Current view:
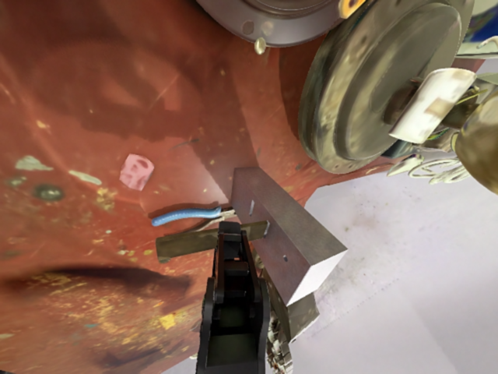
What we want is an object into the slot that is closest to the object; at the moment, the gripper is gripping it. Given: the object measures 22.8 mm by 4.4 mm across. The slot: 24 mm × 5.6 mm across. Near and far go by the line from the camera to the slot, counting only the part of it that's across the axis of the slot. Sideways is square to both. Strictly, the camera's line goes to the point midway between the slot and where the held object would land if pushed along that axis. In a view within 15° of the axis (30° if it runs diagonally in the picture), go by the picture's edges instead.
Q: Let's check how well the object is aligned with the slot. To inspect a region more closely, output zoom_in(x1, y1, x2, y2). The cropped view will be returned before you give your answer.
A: zoom_in(160, 180, 280, 300)
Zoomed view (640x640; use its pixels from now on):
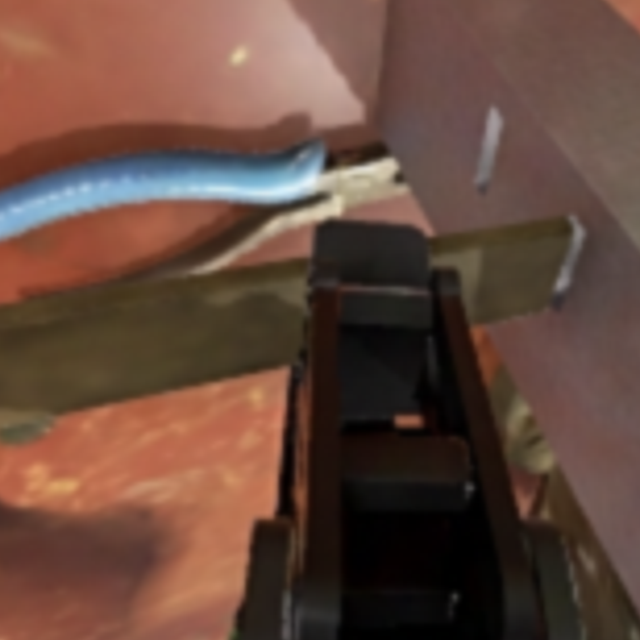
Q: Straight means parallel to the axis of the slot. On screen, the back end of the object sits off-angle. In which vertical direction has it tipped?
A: Up
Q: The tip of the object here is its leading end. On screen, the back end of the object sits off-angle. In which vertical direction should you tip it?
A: Down
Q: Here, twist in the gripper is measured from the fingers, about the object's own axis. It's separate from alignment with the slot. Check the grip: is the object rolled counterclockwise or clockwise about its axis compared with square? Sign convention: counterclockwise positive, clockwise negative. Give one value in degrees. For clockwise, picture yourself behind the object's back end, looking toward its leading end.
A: -1
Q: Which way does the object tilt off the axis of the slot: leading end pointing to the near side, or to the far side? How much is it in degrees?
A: 2° to the far side
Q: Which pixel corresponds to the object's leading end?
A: (558,264)
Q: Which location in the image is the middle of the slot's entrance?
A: (564,265)
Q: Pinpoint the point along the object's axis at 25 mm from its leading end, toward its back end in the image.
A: (439,286)
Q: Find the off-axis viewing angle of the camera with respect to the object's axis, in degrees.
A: 60
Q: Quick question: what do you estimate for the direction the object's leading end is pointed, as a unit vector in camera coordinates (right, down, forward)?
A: [0.90, -0.04, 0.44]
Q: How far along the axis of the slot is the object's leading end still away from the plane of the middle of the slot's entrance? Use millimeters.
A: 3 mm
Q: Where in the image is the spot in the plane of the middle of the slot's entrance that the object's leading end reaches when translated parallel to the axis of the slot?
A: (571,260)
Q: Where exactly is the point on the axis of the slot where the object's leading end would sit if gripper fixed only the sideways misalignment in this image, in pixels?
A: (550,268)
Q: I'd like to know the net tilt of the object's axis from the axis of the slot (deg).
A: 4
